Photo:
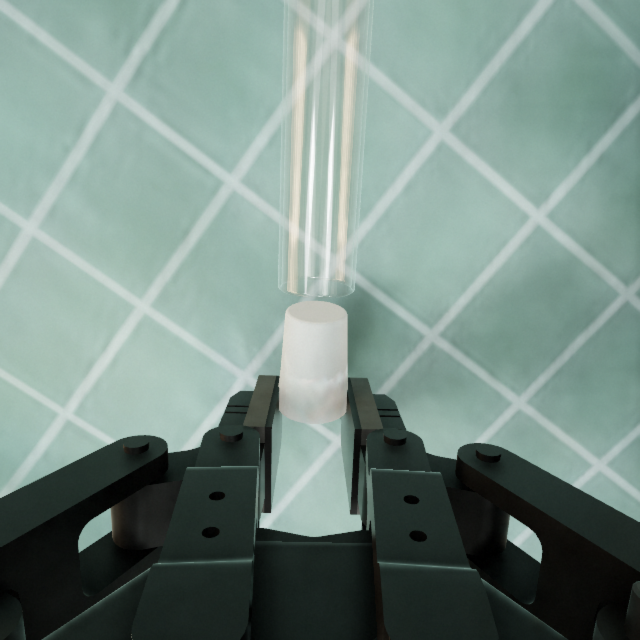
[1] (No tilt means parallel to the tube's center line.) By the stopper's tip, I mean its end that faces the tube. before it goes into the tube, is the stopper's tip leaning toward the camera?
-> yes
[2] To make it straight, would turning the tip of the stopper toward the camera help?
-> No
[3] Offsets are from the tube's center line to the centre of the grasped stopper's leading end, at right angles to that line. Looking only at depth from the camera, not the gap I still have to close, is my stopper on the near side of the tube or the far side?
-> It's on the near side.
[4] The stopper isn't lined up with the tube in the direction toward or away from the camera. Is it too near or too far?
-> Too near
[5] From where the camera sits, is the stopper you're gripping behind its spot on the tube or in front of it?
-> In front
